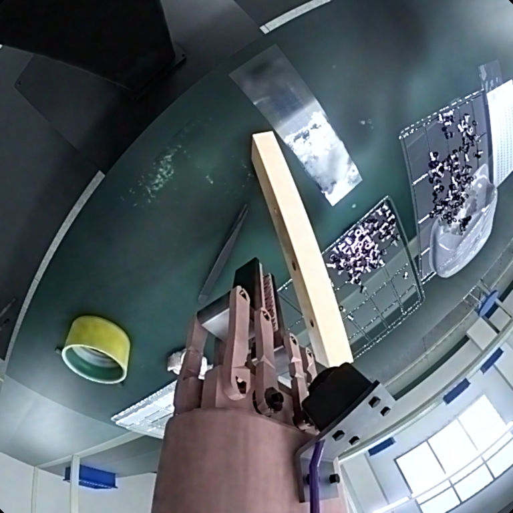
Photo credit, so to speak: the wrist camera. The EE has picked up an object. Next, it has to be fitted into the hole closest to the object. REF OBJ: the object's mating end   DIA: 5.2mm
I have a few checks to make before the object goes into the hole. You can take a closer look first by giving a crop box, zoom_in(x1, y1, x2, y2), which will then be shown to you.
zoom_in(240, 210, 340, 310)
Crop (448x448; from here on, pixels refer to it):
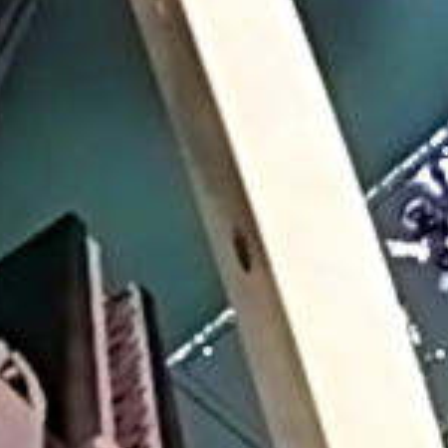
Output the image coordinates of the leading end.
(101, 290)
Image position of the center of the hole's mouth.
(241, 247)
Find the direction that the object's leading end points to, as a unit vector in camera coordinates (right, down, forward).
[0.94, -0.33, 0.03]
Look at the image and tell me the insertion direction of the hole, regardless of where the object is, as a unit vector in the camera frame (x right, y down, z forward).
[0.96, -0.26, 0.11]
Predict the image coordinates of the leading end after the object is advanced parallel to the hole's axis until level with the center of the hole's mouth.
(232, 252)
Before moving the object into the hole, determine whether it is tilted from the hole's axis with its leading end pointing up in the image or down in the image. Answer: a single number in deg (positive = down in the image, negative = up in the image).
-4
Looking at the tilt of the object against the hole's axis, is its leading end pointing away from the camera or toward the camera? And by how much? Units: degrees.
Toward, 5 degrees
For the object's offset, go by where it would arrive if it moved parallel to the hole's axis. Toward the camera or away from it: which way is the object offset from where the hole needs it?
Away
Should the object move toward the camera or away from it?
toward
